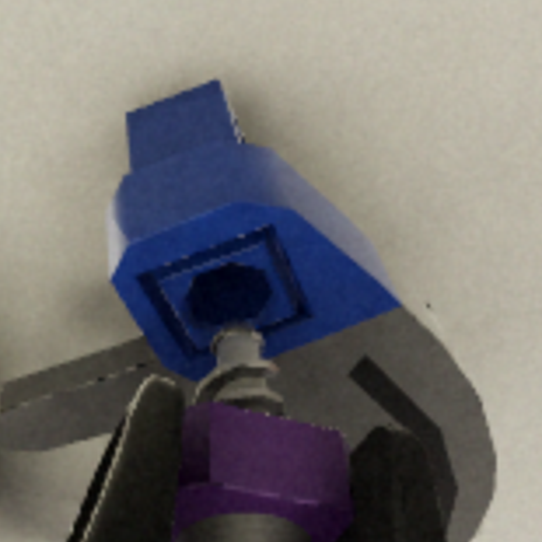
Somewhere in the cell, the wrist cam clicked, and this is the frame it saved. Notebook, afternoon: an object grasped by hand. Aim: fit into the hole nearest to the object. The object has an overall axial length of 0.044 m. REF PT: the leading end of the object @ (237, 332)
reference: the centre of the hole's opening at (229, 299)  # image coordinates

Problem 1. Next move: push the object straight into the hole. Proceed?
No. Tilt the object's tail end 9° to the right and 3° away from the viewer, pivoting on its leading end. Then slide it straight in.
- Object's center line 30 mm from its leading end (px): (242, 516)
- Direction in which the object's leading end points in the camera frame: [-0.09, -0.42, 0.90]
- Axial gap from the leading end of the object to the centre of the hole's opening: 7 mm
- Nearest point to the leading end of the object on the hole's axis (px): (237, 333)
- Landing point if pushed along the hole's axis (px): (229, 298)
